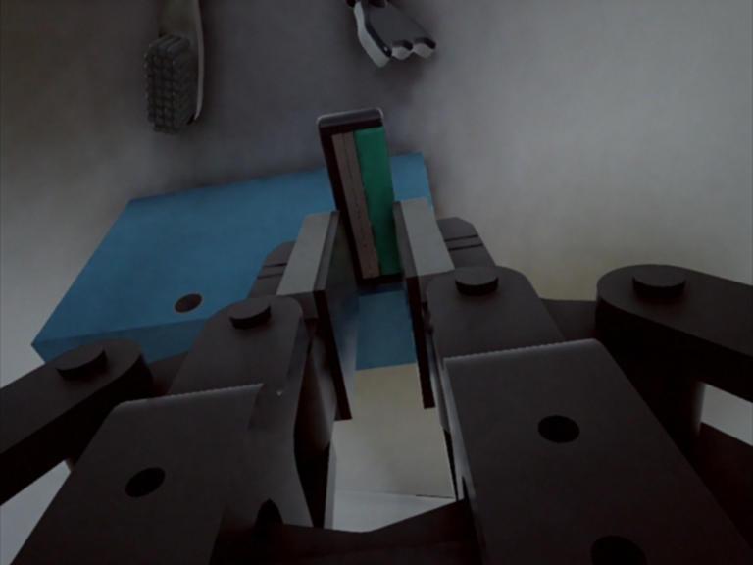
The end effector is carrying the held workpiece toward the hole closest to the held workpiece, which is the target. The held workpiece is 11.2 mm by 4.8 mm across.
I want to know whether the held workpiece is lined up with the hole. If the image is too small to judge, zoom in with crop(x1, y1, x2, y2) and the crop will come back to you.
crop(290, 100, 520, 330)
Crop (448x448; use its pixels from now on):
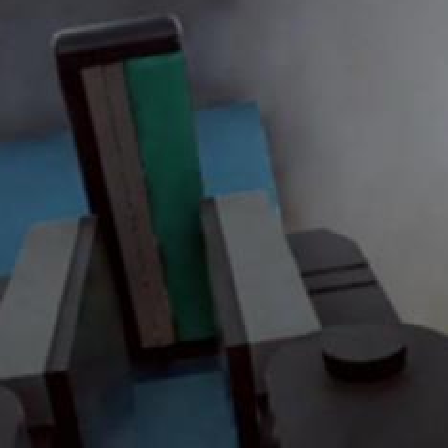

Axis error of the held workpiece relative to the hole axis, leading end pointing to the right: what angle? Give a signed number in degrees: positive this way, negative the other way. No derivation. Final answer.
-1

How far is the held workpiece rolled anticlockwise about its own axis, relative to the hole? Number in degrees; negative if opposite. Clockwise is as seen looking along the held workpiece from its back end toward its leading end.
1

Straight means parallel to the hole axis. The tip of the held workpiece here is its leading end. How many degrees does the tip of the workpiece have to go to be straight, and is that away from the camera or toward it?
7°, toward the camera

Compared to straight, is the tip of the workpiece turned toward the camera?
No

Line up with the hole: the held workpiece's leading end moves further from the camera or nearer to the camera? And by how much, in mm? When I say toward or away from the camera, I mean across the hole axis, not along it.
Further, 1 mm

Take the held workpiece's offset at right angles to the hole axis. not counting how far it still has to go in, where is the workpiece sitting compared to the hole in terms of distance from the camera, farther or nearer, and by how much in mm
nearer, 1 mm
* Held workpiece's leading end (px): (174, 344)
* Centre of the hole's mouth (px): (196, 339)
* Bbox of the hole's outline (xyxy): [140, 316, 253, 363]
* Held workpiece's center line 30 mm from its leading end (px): (130, 116)
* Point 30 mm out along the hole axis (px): (149, 95)
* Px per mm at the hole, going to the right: 8.8

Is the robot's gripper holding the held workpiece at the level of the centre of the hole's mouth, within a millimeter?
Yes
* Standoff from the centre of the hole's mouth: 1 mm
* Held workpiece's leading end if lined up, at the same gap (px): (195, 332)
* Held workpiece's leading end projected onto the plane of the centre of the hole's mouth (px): (175, 351)
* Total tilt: 7 degrees
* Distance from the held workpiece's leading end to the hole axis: 3 mm
